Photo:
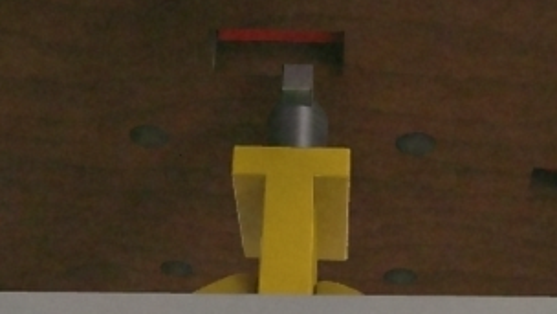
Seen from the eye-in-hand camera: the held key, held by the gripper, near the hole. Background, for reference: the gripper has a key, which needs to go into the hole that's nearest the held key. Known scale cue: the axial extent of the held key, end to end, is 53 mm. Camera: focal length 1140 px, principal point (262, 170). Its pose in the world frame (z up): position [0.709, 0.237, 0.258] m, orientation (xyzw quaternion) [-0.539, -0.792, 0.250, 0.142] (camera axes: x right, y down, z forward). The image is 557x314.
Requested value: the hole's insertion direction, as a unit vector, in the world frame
[-0.95, -0.32, -0.02]

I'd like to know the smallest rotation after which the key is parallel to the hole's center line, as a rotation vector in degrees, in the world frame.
[2, -5, 0]

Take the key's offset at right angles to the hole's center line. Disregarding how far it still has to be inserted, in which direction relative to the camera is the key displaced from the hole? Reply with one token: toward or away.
away

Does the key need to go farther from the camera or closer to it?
Closer to the camera, by 3.8 mm.

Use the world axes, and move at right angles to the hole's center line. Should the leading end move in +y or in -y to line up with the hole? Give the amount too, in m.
0.0029 m -y

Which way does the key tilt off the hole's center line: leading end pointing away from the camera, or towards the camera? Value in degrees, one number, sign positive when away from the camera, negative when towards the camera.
-5

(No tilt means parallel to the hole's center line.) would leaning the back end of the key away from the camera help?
no

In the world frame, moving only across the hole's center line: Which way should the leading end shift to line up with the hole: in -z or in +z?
+z
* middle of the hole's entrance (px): (277, 52)
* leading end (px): (298, 96)
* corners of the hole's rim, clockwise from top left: (207, 29), (345, 32), (343, 74), (213, 71)
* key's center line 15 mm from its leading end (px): (294, 194)
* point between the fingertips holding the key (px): (287, 308)
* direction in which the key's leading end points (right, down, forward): [0.06, -0.87, 0.48]
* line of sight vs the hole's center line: 50 degrees
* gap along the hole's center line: 0.0043 m
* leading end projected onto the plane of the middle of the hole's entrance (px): (300, 71)
